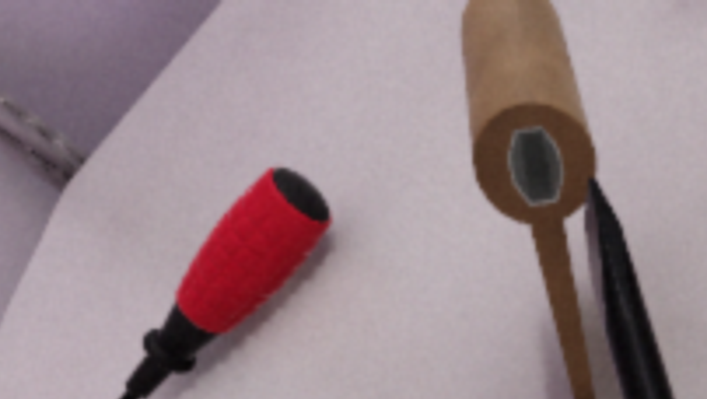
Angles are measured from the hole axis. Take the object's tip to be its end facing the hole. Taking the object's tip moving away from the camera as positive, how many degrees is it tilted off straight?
-6.3°
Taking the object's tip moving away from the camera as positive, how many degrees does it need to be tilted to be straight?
6.3°
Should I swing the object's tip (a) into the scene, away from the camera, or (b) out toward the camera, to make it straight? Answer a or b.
a
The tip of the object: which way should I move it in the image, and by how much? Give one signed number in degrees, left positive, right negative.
-2.0°
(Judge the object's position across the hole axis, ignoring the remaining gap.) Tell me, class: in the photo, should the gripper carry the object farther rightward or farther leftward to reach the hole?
It should carry it farther leftward.
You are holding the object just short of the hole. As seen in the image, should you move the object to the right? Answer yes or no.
No
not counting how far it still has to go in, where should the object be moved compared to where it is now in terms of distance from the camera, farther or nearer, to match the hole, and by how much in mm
farther, 8.7 mm
